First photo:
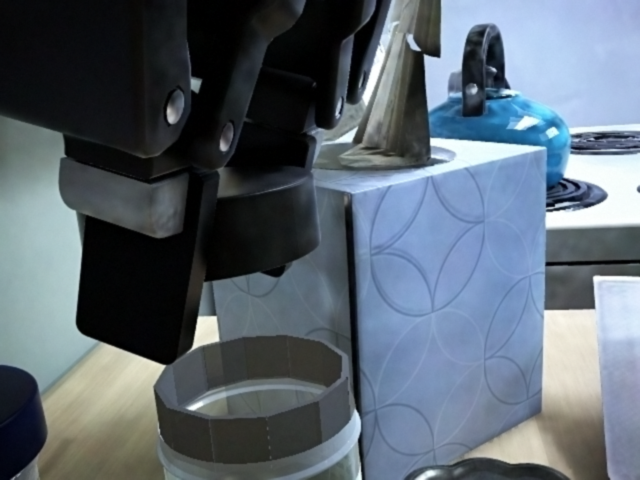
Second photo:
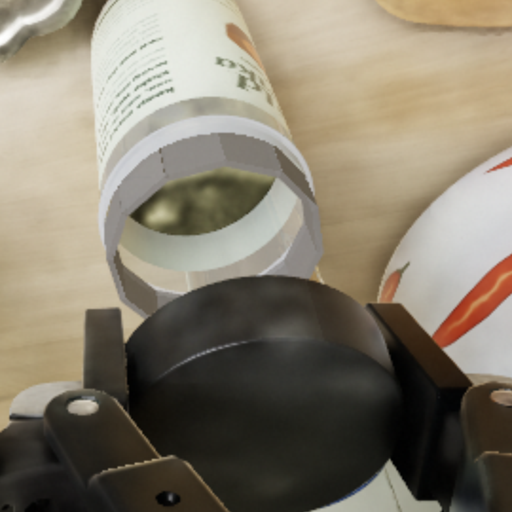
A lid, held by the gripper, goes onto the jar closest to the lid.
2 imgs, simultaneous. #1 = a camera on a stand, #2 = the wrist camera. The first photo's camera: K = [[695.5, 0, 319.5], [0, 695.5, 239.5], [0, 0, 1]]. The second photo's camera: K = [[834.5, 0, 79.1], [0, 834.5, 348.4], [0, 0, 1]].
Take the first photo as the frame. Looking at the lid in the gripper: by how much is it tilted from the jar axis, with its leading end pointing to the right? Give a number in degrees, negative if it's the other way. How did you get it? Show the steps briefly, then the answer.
Leading end at (205, 251)
10 mm back along its center line: (199, 207)
If it were straight, that would be at (200, 207)
The difference has a component of 0.6 px to the left
At about 4.65 px/mm, that's 0.6 / 4.65 = 0.1 mm
Its back end leans asin(0.1 / 10) = 1° that way, so its leading end points to the right
Answer: +1
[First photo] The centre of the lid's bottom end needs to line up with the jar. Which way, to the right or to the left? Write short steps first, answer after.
Leading end at (205, 251), jar at (253, 370)
Gap along the axis ≈ 29.4 mm
Pushed straight on, it lands at (220, 373)
Its miss has a component of 32.9 px to the left
Scale that way ≈ 4.35 px/mm
Offset = 32.9 / 4.35 = 7.6 mm
Answer: Right
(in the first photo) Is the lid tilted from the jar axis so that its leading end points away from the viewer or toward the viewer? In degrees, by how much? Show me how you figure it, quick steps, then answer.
If it were straight, the lid would be seen about 75° from end-on
It's seen about 77° from end-on
Its back end leans 77 - 75 = 2° away from the viewer, so its leading end points toward the viewer
Answer: 2 degrees toward
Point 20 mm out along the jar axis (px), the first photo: (244, 289)
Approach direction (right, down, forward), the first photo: [0.07, 0.96, 0.25]
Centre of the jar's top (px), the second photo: (214, 256)
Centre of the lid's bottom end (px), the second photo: (246, 379)
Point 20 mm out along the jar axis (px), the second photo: (229, 318)
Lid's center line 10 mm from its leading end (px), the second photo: (255, 419)
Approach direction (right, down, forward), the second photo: [-0.02, -0.68, 0.73]
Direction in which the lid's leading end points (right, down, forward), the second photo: [-0.01, -0.70, 0.72]
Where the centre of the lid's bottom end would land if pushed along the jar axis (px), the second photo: (223, 282)
